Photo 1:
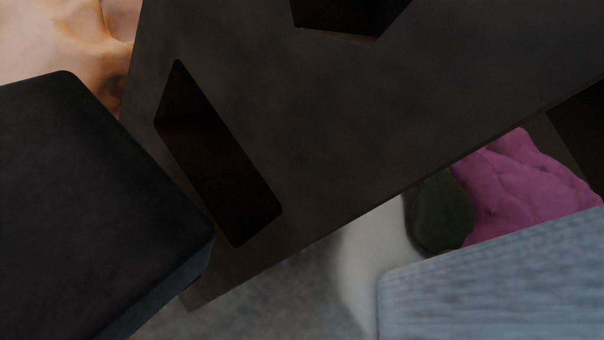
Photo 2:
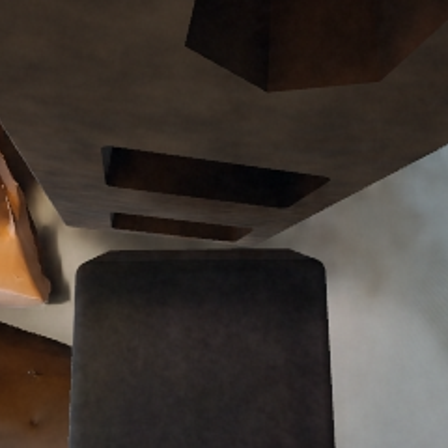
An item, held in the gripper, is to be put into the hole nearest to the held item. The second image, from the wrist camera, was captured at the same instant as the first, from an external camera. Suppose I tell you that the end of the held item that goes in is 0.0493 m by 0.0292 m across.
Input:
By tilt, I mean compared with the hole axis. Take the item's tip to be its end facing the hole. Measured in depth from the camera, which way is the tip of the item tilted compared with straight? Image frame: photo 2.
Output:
Toward the camera
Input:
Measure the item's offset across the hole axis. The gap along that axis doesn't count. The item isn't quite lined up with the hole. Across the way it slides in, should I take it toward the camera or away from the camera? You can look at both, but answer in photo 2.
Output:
away
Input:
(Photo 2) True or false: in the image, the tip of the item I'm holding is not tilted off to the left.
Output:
False
